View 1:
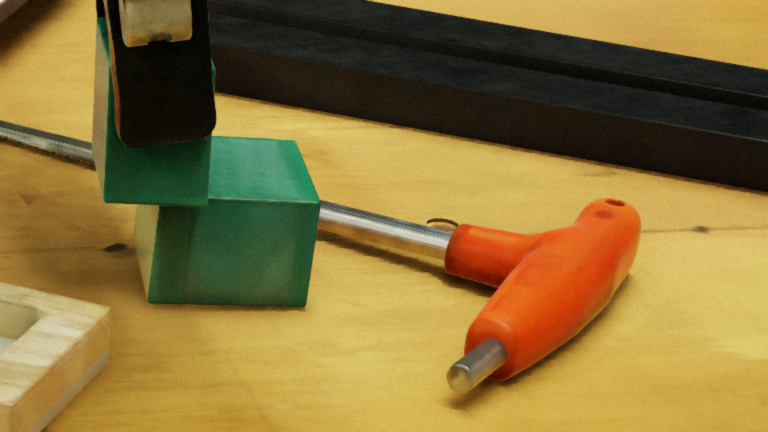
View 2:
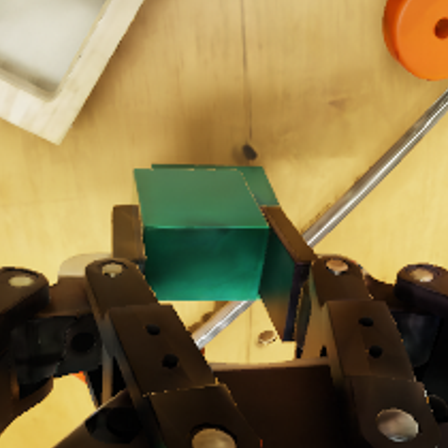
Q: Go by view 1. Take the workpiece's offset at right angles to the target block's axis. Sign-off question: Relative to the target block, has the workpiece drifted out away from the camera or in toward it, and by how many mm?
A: In toward the camera, 14.9 mm

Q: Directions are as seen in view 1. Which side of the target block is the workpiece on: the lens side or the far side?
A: the lens side

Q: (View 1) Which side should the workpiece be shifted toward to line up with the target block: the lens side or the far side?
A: the far side

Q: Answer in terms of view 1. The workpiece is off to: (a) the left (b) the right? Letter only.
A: a
